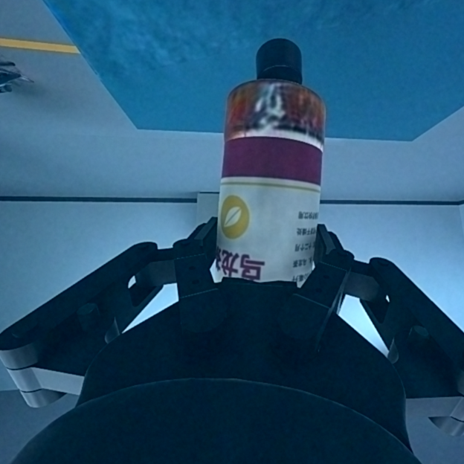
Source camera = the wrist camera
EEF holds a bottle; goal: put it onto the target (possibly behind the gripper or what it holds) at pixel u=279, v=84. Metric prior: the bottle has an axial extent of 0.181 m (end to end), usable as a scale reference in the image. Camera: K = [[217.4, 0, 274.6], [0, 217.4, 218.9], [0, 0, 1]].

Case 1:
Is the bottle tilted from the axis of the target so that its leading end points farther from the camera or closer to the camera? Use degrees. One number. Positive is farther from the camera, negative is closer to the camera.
-13
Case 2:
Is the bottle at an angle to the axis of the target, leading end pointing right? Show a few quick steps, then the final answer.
Leading end at (276, 103)
50 mm back along its center line: (270, 181)
If it were straight, that would be at (277, 176)
The difference has a component of 8.2 px left
At about 1.57 px/mm, that's 8.2 / 1.57 = 5.2 mm
Its tail end leans asin(5.2 / 50) = 6° that way, so its leading end points right
=> yes
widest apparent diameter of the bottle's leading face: 92 px
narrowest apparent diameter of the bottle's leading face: 44 px
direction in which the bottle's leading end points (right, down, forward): [0.08, -0.99, -0.06]
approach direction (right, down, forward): [-0.02, -0.99, 0.17]
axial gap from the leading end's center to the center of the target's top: 14.0 mm
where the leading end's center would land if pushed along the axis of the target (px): (276, 84)
